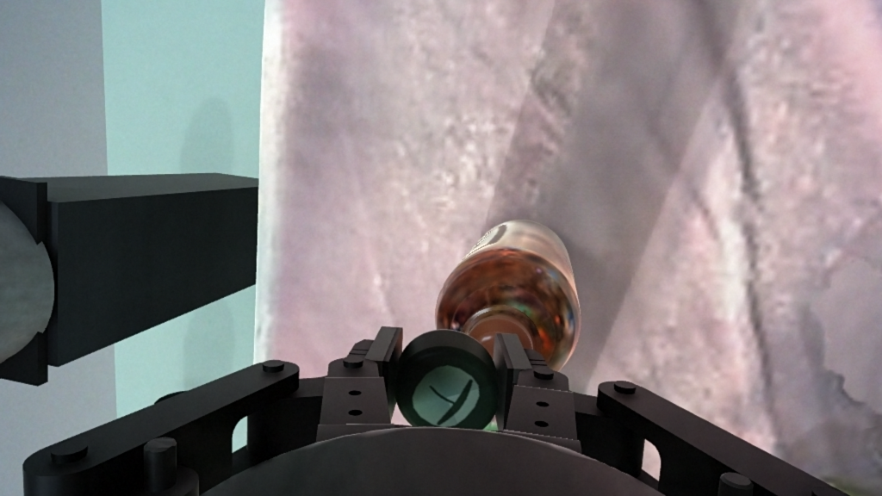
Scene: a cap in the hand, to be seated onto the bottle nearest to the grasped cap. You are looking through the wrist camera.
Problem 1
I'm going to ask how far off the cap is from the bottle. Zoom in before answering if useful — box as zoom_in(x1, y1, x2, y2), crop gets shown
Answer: zoom_in(310, 260, 540, 490)
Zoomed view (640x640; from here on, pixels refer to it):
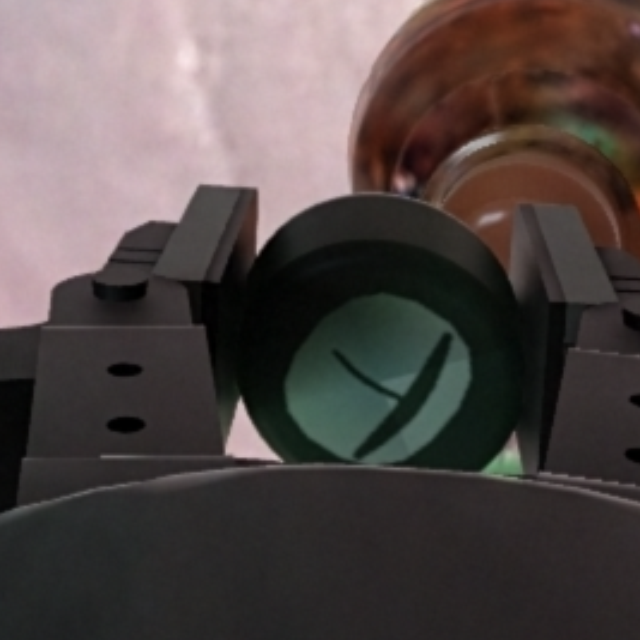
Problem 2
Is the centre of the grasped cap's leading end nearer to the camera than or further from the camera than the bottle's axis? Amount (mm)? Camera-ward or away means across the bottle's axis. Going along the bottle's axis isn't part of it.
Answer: nearer, 3.2 mm
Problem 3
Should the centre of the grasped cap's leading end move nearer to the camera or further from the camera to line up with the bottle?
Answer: further
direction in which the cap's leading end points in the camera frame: [0.04, -0.24, 0.97]
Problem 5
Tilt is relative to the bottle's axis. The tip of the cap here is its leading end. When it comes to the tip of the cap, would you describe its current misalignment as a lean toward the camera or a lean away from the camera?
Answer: Toward
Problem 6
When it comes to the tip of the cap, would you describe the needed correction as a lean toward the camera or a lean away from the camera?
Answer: Away
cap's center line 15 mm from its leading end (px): (376, 377)
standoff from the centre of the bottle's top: 36.4 mm
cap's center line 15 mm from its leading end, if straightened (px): (355, 363)
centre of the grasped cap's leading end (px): (380, 310)
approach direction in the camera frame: [0.18, -0.15, 0.97]
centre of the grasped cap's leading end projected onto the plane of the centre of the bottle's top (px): (425, 212)
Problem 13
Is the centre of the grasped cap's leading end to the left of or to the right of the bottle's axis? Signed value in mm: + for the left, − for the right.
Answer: +14.5
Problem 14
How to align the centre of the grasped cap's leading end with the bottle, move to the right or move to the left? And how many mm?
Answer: right, 14.5 mm
